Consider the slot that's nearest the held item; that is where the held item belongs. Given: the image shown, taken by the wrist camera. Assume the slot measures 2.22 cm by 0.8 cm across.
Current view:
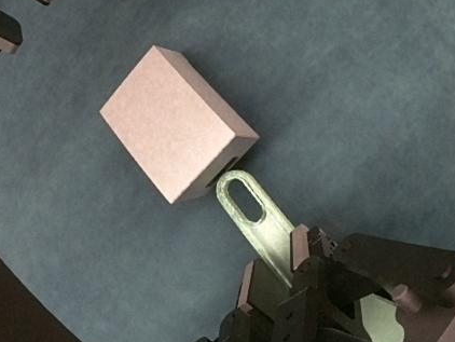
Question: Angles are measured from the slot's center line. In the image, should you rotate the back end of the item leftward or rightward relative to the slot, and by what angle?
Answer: Rightward, 6°
